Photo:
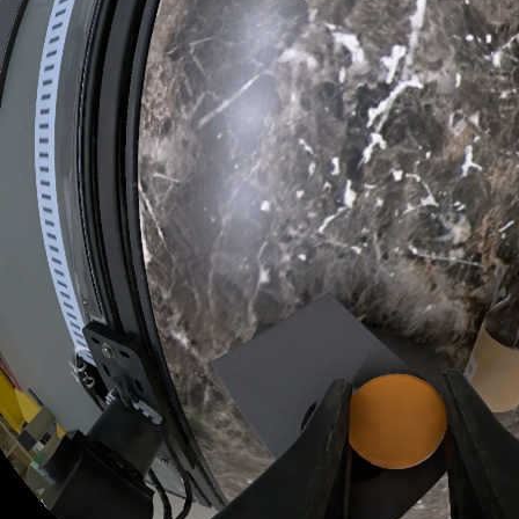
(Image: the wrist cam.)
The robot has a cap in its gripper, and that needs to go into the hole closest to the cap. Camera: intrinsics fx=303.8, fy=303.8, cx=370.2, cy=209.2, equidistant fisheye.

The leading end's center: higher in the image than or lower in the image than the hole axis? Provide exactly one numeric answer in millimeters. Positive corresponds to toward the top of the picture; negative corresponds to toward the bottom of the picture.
2

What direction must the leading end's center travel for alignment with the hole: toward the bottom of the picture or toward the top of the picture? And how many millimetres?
Down, 2 mm
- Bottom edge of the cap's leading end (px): [398, 469]
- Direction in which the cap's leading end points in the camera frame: [0.11, 0.79, 0.61]
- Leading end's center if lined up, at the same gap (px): [353, 432]

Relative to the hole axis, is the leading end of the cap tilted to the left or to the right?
Right

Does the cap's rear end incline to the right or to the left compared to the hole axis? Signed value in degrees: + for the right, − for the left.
-12

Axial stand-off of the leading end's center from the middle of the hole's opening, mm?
Unclear from nearly end-on: roughly 1 to 14 mm. A look from the side would help.
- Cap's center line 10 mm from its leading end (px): [395, 420]
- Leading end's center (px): [396, 426]
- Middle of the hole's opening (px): [352, 433]
